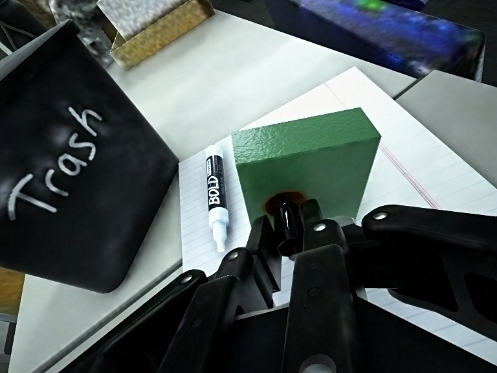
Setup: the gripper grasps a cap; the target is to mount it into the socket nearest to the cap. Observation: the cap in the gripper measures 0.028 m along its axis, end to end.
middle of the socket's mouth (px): (285, 204)
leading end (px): (286, 210)
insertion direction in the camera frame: [-0.13, -0.75, 0.65]
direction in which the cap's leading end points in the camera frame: [-0.09, -0.71, 0.70]
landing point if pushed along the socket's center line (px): (285, 207)

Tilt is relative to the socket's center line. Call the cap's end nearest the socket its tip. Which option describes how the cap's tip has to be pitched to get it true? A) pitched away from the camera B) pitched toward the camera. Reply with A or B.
B

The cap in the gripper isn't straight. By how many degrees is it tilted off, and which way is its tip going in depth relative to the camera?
4.2°, tip away from the camera

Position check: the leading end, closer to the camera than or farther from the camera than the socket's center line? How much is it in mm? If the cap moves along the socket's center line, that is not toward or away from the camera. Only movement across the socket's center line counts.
farther, 2.7 mm
